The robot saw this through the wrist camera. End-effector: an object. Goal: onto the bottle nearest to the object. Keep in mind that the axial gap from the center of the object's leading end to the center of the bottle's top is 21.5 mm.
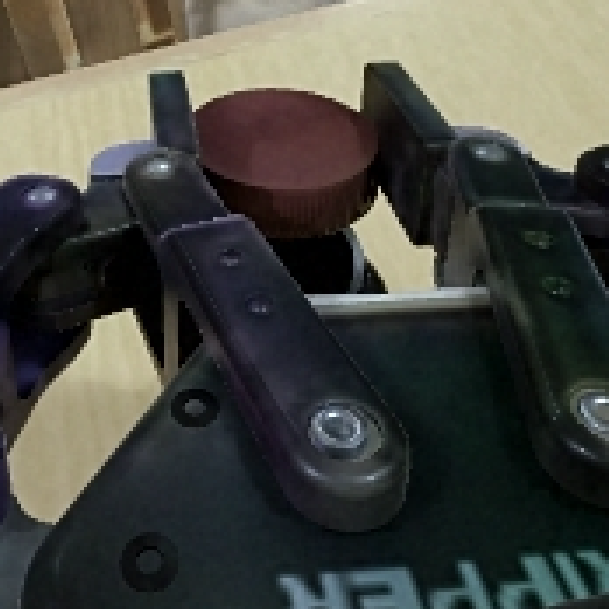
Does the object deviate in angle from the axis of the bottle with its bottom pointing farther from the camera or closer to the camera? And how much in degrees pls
16 deg closer
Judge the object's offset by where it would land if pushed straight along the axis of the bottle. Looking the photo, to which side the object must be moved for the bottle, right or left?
Left
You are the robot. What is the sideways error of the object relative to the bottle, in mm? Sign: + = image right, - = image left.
+1.6 mm
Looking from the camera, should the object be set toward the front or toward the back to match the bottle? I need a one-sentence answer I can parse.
It should be set toward the front.
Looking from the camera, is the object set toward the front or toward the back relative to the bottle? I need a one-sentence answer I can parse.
It is set toward the back.
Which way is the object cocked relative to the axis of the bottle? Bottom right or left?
left
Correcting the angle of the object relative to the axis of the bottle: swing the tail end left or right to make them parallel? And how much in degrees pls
10 deg left
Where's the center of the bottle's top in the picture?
(284,259)
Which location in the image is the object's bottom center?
(277,176)
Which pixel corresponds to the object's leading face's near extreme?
(294,239)
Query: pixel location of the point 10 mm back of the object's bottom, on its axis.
(279,135)
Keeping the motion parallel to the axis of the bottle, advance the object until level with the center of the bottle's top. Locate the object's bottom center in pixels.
(287,235)
